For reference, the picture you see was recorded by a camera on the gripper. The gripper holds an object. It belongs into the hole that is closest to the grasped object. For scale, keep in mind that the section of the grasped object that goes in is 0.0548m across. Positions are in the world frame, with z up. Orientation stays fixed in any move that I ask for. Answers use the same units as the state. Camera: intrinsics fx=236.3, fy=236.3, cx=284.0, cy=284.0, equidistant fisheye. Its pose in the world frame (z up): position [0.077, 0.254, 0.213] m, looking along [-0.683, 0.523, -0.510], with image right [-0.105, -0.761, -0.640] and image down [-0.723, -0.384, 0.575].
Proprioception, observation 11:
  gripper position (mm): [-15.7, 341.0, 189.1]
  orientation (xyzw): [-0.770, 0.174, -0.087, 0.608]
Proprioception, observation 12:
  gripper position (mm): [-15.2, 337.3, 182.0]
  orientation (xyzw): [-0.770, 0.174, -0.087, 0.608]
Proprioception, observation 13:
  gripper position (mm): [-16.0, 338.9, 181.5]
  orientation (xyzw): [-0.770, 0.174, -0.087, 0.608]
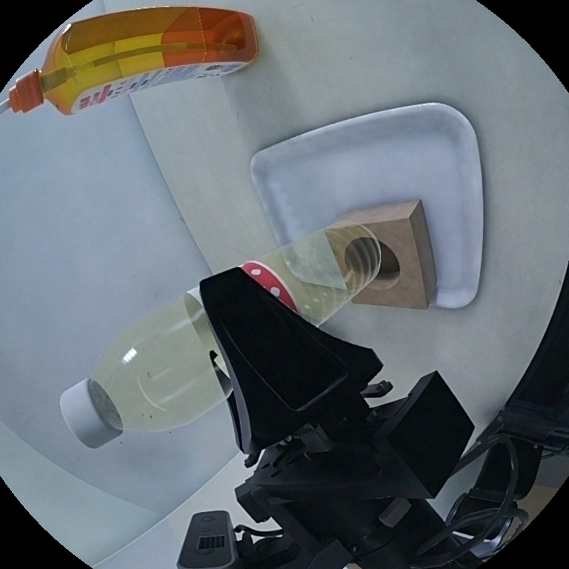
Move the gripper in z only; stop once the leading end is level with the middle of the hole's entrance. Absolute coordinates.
[-16.0, 338.9, 171.6]
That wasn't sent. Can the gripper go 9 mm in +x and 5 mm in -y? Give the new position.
[-7.0, 333.9, 181.5]
